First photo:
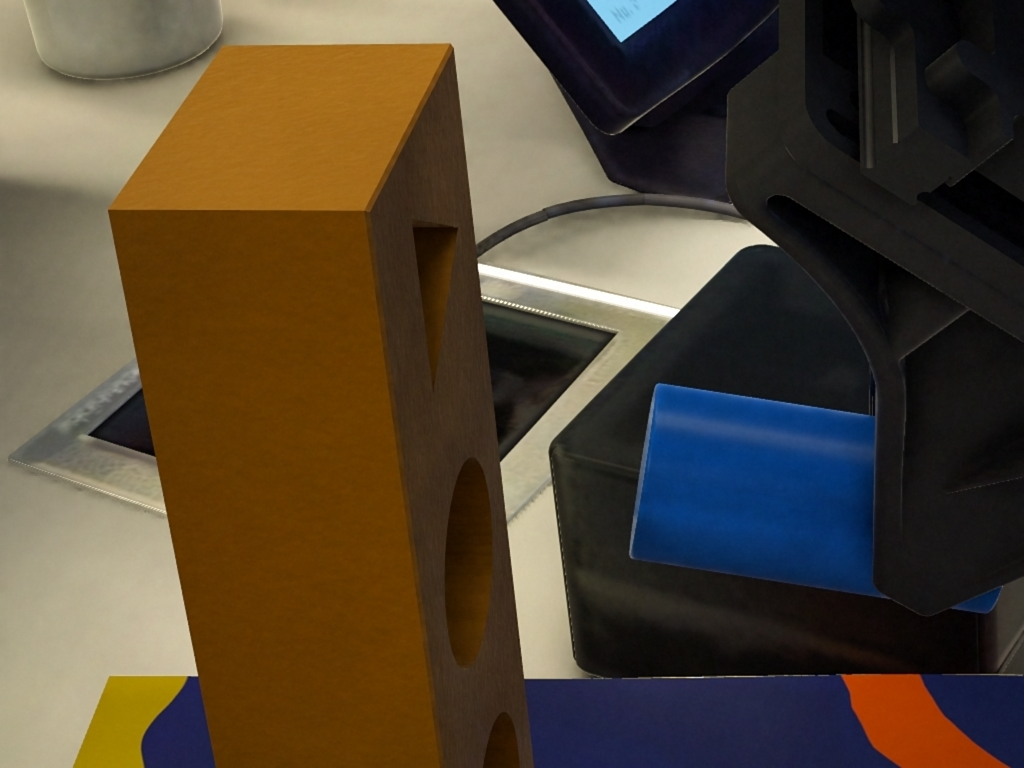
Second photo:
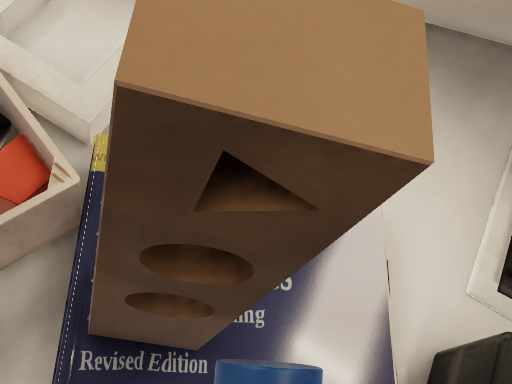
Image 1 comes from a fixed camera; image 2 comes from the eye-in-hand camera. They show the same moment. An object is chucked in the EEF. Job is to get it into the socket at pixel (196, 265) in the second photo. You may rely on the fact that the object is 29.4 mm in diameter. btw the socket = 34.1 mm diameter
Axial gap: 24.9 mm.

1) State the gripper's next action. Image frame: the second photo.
Tilt the object's back end 13° nearer to the camera, pivoting on its leading end. Shift the object 23.6 mm to the left and 2.1 mm nearer to the camera. Then slide it straight in.
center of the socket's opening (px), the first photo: (469, 563)
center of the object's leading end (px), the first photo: (642, 470)
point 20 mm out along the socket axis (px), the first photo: (592, 567)
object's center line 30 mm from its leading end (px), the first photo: (821, 498)
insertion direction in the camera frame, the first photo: [-0.98, -0.02, 0.21]
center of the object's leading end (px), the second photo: (269, 363)
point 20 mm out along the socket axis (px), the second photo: (186, 334)
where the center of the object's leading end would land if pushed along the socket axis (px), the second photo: (276, 277)
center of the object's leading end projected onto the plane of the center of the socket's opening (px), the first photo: (495, 466)
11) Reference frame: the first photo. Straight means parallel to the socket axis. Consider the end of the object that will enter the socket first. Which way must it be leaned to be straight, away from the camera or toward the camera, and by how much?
Away from the camera, 11°
